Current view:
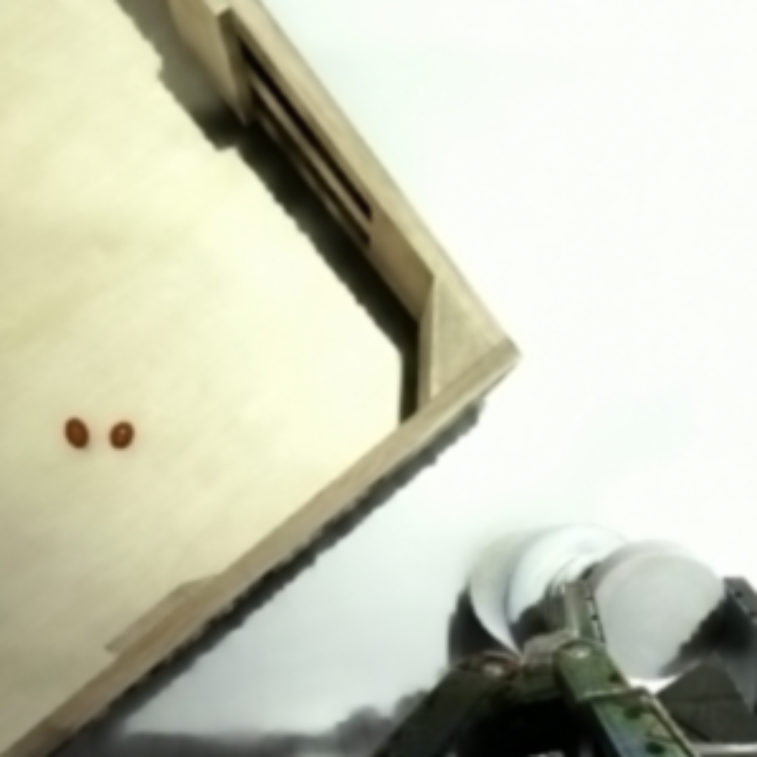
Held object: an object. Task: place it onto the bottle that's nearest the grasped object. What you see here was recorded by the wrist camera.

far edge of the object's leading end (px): (710, 624)
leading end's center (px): (649, 603)
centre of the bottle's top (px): (614, 613)
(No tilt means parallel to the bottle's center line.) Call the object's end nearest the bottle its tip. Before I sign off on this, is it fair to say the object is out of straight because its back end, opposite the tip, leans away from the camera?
No
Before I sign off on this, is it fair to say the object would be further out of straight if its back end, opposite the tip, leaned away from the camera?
No
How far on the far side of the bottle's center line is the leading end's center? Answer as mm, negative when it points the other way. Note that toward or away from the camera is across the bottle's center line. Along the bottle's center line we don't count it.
5
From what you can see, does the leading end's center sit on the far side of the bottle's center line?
yes
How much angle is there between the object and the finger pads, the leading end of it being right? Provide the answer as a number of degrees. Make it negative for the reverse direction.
0
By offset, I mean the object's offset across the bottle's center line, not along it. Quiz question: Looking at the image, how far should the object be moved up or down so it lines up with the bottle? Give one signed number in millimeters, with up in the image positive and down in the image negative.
-6 mm
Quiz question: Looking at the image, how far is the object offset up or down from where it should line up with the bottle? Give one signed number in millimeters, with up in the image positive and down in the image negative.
+6 mm
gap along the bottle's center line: 10 mm
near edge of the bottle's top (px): (563, 599)
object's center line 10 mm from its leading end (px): (656, 618)
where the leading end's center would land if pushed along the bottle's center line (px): (633, 599)
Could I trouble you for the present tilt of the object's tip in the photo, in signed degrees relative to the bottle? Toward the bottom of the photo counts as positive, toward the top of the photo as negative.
-21°
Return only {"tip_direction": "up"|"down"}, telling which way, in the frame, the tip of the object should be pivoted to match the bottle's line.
{"tip_direction": "down"}
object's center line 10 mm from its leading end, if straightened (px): (666, 607)
